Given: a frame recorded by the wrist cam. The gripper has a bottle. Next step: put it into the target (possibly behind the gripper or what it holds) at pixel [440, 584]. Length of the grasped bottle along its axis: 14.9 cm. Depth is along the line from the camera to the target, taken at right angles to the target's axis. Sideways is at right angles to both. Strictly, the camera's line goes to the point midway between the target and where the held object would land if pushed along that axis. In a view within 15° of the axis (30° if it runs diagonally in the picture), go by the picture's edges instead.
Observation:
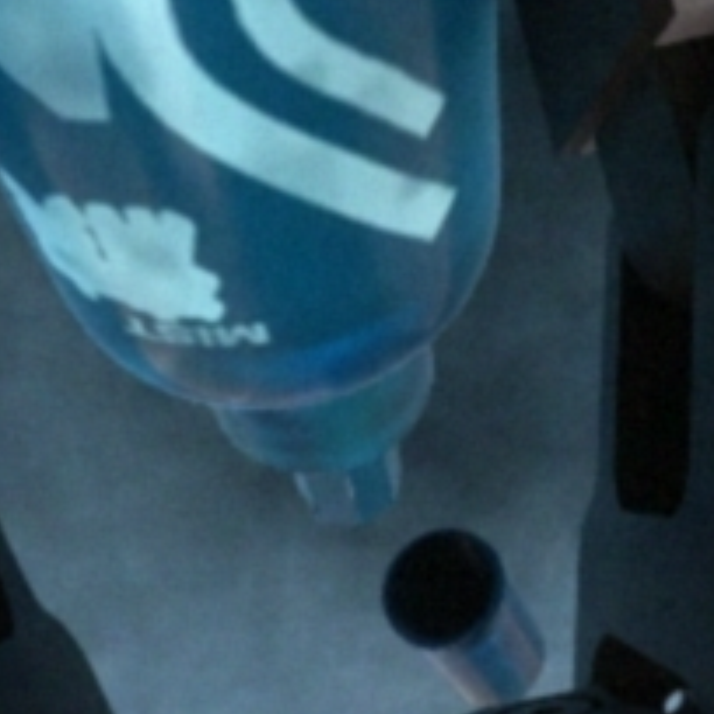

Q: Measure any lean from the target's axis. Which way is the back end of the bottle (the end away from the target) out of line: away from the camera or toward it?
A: Toward it
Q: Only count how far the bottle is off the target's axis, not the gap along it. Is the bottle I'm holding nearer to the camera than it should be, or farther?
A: It's farther than it should be.
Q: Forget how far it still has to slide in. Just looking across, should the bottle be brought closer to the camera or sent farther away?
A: closer
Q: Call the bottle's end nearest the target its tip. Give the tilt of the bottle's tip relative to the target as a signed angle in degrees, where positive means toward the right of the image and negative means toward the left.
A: -11°
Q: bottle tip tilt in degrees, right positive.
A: -11
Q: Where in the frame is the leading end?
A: (350,479)
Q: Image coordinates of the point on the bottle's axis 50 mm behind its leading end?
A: (278,225)
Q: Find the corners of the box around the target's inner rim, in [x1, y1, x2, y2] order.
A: [389, 534, 493, 637]
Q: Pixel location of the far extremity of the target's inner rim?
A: (411,547)
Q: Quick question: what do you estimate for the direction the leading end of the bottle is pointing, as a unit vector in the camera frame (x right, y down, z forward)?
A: [0.17, 0.60, 0.78]
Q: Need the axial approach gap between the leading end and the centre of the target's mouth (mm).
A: 20.4 mm
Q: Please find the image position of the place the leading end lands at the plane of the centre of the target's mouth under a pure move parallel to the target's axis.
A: (404,549)
